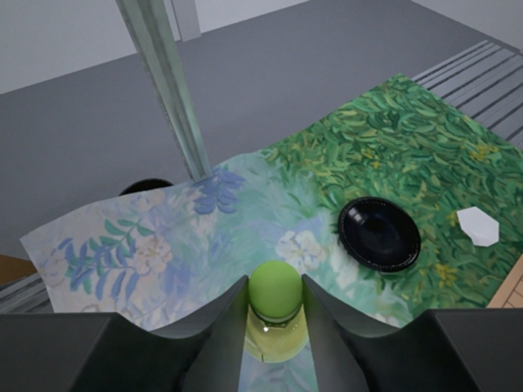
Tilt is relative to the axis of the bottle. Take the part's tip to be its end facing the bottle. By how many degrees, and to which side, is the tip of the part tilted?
4.4° to the right

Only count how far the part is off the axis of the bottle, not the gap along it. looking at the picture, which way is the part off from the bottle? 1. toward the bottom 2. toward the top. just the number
2

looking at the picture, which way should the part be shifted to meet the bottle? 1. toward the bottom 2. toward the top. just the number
1

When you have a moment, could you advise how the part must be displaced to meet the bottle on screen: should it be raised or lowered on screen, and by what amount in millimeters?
Lowered, 4.9 mm
